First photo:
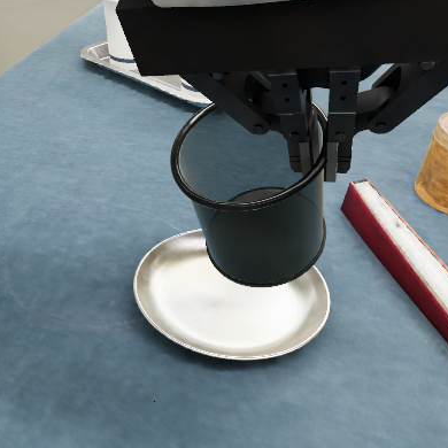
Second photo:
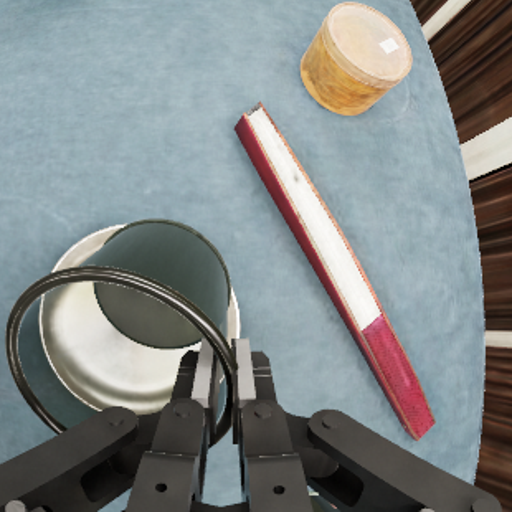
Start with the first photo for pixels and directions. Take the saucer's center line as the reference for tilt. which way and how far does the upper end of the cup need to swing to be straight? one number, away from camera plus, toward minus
+22.3°
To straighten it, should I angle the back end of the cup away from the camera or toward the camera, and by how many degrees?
Away from the camera, 22.3 degrees
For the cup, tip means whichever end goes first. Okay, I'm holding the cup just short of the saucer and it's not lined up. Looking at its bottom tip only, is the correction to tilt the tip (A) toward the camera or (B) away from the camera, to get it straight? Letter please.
A
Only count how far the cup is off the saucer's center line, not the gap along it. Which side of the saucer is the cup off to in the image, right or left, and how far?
Right, 17.6 mm
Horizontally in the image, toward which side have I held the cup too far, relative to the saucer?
The right.
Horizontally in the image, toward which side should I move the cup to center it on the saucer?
The left.
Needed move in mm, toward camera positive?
25.7 mm
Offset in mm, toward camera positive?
-25.7 mm
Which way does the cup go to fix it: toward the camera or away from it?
Toward the camera, 25.7 mm.
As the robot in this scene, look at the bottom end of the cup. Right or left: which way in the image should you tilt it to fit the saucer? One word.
left
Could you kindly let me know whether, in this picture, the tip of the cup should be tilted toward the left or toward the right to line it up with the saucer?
The tip should be tilted toward the left.
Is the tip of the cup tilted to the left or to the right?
The tip is tilted to the right.
